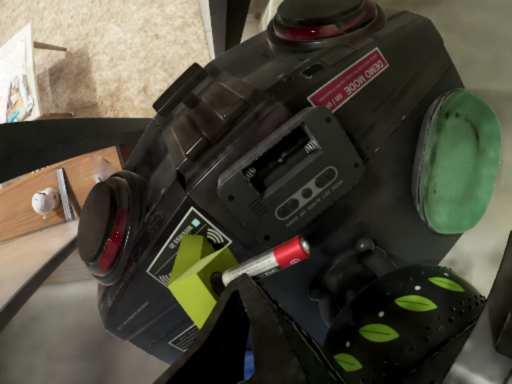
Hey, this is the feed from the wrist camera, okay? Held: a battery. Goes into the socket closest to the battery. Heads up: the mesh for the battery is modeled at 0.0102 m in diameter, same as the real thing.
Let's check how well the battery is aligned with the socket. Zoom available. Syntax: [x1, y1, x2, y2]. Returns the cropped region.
[200, 240, 310, 350]
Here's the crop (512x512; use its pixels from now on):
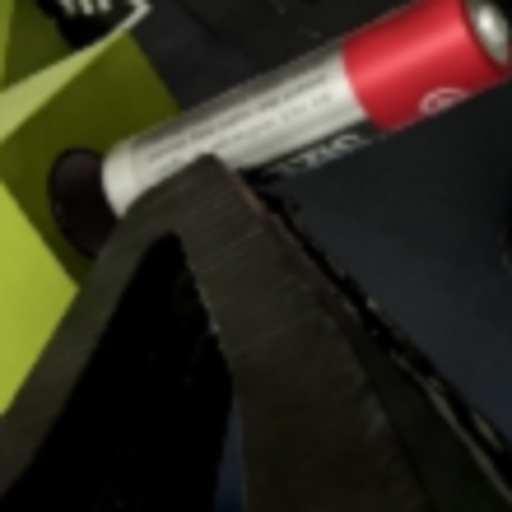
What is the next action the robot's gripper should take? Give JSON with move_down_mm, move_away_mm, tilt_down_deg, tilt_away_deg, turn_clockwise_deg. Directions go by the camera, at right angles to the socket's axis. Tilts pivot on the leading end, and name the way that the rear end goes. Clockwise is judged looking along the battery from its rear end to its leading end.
{"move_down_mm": 0.0, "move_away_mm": -3.0, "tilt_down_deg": 0, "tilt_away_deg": -2, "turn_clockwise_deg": 0}
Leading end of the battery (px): [133, 188]
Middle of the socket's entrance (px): [93, 204]
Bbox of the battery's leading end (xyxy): [99, 144, 165, 233]
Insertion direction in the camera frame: [-0.77, 0.50, 0.40]
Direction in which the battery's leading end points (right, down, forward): [-0.79, 0.50, 0.36]
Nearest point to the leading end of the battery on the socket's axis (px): [117, 195]
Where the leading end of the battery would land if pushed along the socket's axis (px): [110, 198]
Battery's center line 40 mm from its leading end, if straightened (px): [453, 45]
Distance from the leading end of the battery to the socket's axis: 3.0 mm
